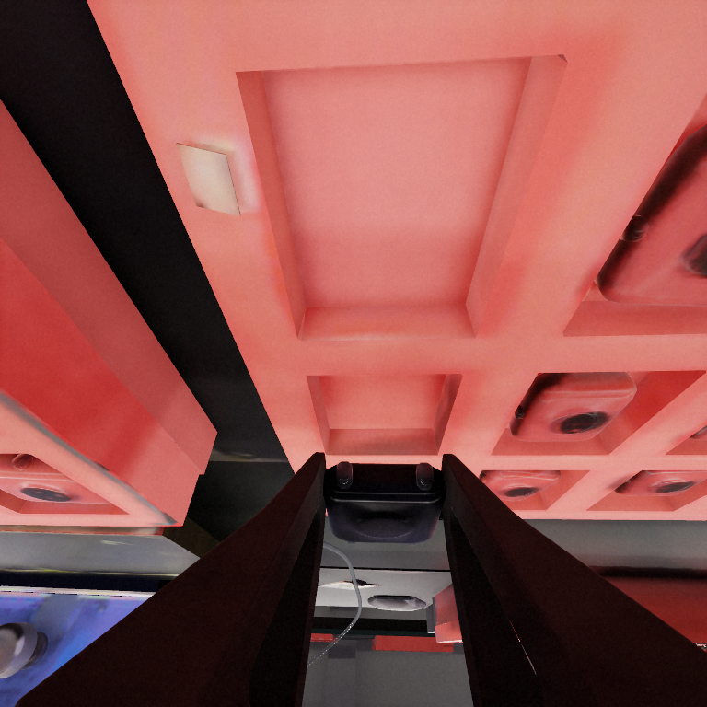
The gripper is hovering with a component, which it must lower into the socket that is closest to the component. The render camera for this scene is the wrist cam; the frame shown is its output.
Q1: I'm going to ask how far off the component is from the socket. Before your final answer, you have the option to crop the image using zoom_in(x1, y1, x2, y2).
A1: zoom_in(260, 320, 580, 640)
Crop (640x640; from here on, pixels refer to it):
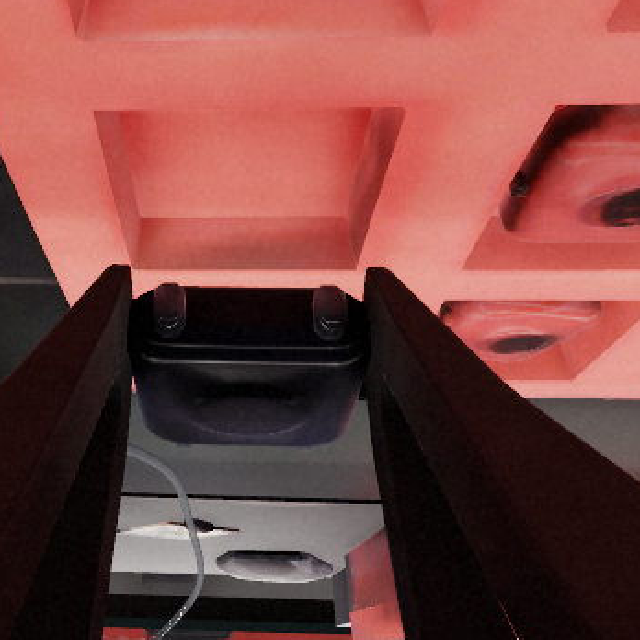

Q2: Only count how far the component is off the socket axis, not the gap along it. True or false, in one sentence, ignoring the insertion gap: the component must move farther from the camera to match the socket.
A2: True, it must move farther from the camera.

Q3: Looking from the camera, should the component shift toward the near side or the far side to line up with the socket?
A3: Far side

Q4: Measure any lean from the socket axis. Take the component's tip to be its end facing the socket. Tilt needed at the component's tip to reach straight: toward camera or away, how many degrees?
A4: Toward, 6°

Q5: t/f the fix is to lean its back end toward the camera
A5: false

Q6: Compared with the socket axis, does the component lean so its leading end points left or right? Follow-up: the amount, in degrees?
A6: 0°

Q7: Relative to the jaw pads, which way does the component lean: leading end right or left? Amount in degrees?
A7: 0°

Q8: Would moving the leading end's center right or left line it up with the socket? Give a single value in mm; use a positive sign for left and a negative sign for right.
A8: 0
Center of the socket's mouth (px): [244, 202]
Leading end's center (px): [245, 347]
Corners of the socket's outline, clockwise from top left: [89, 107], [408, 104], [356, 271], [131, 270]
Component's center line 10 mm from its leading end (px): [246, 413]
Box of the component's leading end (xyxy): [124, 280, 374, 399]
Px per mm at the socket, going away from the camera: 2.6
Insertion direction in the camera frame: [0.02, -0.78, 0.63]
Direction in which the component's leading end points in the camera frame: [0.04, -0.72, 0.70]
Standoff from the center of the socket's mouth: 27 mm
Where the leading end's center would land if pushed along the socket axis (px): [242, 192]
